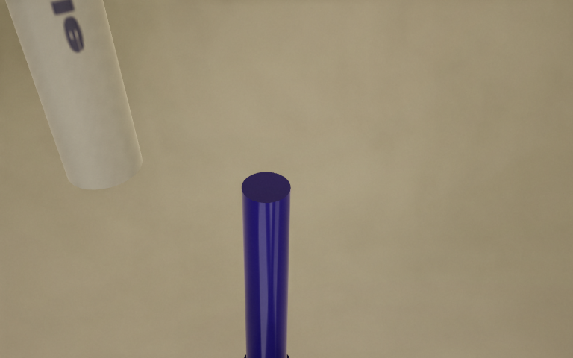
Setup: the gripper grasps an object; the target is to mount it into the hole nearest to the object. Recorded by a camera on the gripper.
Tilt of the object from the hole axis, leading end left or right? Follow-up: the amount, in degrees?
Right, 4°

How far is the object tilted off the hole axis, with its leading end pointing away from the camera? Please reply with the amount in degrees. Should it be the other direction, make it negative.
-1
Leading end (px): (266, 186)
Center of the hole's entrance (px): (104, 166)
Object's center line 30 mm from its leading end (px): (266, 339)
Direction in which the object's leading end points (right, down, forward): [0.02, -0.78, -0.62]
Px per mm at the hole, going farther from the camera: 5.2
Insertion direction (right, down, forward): [-0.05, -0.79, -0.62]
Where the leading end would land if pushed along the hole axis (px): (261, 139)
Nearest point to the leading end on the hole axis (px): (119, 213)
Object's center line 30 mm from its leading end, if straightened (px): (280, 340)
